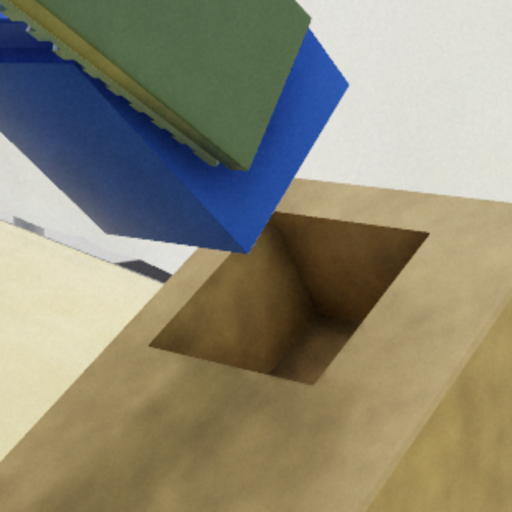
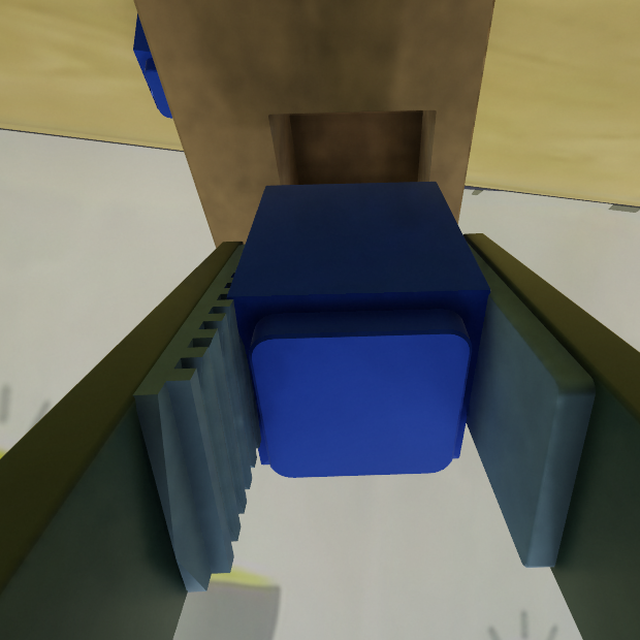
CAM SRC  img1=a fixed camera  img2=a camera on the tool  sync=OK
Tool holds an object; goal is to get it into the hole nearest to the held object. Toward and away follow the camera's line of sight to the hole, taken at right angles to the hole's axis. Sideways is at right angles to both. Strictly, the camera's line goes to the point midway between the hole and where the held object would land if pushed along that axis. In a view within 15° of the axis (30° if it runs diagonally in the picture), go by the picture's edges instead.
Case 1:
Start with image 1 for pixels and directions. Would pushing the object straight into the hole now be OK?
Not yet. Tilt the object's back end 12 deg right and 6 deg away from the camera, pivoting on its leading end. Then slide it straight in.
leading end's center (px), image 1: (225, 161)
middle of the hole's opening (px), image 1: (289, 289)
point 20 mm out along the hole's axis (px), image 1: (243, 195)
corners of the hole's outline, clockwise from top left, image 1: (269, 210), (431, 232), (313, 385), (147, 346)
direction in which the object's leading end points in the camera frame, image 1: [0.45, 0.57, 0.69]
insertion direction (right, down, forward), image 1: [0.30, 0.73, 0.61]
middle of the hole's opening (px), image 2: (354, 186)
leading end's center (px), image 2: (352, 259)
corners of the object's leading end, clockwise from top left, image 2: (265, 185), (436, 180), (424, 320), (282, 324)
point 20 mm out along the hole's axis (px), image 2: (352, 238)
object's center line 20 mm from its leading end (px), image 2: (355, 314)
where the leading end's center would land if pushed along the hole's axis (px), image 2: (355, 186)
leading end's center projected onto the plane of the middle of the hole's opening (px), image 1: (288, 289)
